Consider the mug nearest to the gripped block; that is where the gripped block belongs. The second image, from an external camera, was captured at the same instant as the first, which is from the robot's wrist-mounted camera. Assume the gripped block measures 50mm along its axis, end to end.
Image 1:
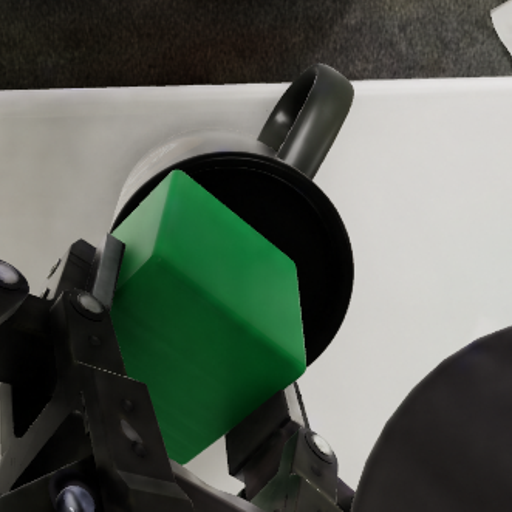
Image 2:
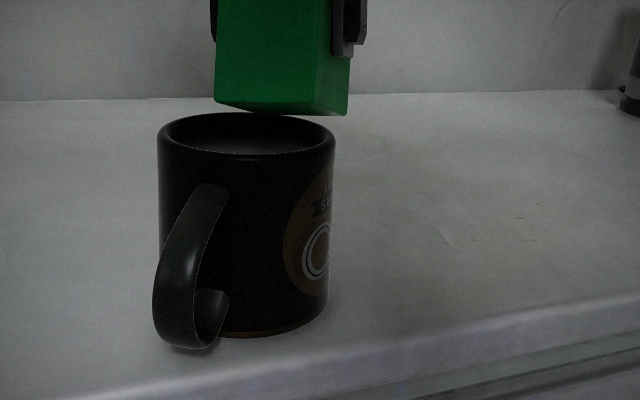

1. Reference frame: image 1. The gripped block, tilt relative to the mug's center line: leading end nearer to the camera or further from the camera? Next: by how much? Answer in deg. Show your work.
Leading end at [186, 264]
50 mm back along its center line: [168, 375]
If it were straight, that would be at [192, 321]
The difference has a component of 51.6 px further from the camera
At about 3.83 px/mm, that's 51.6 / 3.83 = 13.5 mm
Its tail end leans asin(13.5 / 50) = 16° that way, so its leading end points nearer to the camera
Final answer: Nearer, 16°
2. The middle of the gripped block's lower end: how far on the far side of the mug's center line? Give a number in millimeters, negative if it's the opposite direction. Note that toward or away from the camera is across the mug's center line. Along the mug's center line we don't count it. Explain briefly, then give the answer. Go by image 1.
Image 1: leading end at [186, 264], mug at [229, 280]
Image 2: leading end at [283, 109], mug at [247, 130]
Let g be the gap along the axis, d the offset away from image 1's camera, and s the offset to the right in image 1
s ≈ -12.8 mm
In image 1 it looks -8.7 mm out along the axis: 0.31 g + 0.95 d + 0.09 s = -8.7
In image 2 it looks 10.5 mm out along the axis: 0.97 g + 0.23 d - 0.11 s = 10.5
Solving: g = 12.2 mm, d = -11.9 mm
Final answer: -11.9
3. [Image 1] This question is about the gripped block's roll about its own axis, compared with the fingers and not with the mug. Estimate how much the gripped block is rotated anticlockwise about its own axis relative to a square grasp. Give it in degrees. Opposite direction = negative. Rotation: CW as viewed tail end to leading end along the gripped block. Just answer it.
-5
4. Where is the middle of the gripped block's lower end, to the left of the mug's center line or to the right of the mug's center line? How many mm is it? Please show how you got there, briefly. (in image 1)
Leading end at [186, 264], mug at [229, 280]
Gap along the axis ≈ 12.3 mm
Pushed straight in, it lands at [185, 254]
Its miss has a component of 38.1 px to the left
Scale that way ≈ 2.97 px/mm
Offset = 38.1 / 2.97 = 12.8 mm
Final answer: Left, 12.8 mm
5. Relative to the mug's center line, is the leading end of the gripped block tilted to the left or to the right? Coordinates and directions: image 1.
Right
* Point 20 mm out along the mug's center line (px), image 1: [235, 300]
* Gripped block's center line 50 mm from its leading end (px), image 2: [289, 4]
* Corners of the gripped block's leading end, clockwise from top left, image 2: [211, 102], [312, 103], [347, 116], [259, 114]
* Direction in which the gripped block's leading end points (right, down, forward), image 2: [-0.06, 1.00, 0.04]
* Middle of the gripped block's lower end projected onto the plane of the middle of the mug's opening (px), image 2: [282, 134]
